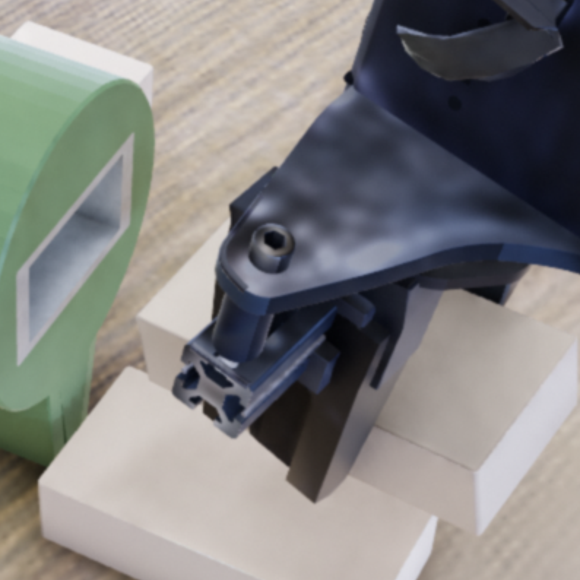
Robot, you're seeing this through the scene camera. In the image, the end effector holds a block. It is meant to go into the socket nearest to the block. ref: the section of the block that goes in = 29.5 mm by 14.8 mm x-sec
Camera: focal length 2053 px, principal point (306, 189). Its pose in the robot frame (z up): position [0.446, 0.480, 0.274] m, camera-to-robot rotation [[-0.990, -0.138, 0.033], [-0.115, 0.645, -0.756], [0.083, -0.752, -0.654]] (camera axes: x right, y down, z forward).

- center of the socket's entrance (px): (76, 247)
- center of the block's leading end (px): (196, 289)
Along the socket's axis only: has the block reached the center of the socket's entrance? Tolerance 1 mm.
no
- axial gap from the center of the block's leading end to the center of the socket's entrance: 21 mm
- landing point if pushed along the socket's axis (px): (78, 245)
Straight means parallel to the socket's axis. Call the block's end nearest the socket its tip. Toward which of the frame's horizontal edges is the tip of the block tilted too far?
Toward the top edge
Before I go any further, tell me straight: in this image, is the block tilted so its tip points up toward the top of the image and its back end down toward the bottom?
Yes
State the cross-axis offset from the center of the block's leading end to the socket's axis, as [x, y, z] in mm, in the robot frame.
[0.1, 0.4, 0.0]
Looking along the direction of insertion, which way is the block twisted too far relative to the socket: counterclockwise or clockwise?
counterclockwise
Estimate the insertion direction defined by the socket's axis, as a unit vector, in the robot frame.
[0.96, -0.29, 0.00]
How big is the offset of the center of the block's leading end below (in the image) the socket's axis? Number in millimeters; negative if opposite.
0
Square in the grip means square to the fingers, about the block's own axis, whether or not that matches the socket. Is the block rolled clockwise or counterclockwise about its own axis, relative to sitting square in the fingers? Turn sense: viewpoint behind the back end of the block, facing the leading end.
counterclockwise
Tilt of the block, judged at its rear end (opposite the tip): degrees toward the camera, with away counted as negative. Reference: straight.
12°
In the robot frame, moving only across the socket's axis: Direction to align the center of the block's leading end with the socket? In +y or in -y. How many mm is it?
0 mm
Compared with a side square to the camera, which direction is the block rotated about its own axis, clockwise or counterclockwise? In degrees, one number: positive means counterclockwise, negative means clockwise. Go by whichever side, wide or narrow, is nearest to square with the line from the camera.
-36
